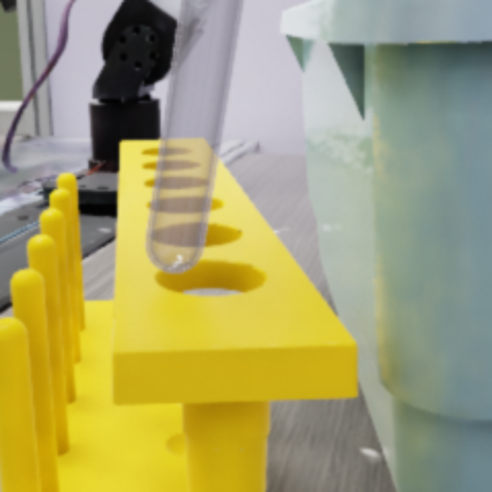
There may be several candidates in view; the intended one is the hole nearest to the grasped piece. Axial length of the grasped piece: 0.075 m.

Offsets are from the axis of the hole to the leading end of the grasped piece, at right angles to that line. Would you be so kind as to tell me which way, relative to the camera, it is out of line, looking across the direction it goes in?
Toward the camera

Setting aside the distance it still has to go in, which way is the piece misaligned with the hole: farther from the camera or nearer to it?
Nearer

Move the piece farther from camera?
Yes

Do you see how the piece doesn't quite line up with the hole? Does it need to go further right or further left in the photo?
It needs to go further right.

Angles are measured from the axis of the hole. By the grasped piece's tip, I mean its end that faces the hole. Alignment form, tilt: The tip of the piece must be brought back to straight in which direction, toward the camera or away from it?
The tip must be brought back 11° away from the camera.

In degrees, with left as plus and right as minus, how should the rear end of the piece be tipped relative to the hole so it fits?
+10°

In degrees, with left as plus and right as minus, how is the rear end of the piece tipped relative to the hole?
-10°
